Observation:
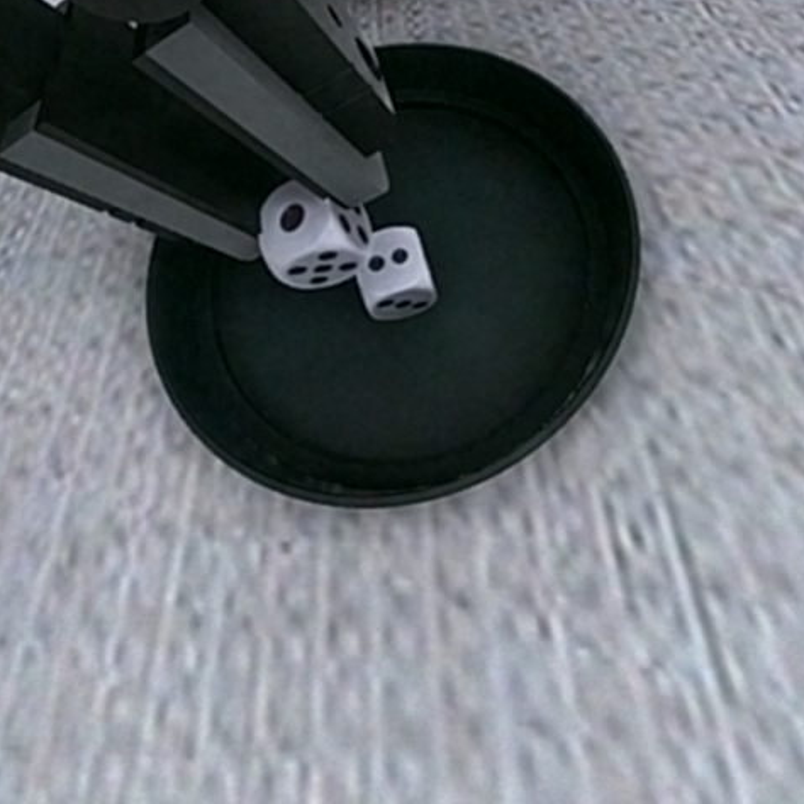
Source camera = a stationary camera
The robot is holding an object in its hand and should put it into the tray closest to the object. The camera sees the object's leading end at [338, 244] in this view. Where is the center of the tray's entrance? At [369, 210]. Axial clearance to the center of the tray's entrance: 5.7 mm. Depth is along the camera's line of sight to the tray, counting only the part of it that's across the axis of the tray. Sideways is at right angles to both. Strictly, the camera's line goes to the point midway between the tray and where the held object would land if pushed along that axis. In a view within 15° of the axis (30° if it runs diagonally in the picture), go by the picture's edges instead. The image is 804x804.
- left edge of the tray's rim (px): [154, 337]
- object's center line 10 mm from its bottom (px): [298, 221]
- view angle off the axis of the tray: 33°
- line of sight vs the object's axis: 38°
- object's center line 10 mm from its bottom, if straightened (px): [316, 211]
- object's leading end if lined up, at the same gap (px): [360, 192]
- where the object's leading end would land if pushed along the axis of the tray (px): [349, 260]
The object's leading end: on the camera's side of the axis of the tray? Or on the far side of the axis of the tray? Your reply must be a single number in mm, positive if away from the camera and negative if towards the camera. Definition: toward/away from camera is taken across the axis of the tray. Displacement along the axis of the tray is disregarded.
-6
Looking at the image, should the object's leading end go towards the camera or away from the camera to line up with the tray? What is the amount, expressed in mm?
6 mm away
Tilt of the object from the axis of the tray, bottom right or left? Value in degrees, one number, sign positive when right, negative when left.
+16
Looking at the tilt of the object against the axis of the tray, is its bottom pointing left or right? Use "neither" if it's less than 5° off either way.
right
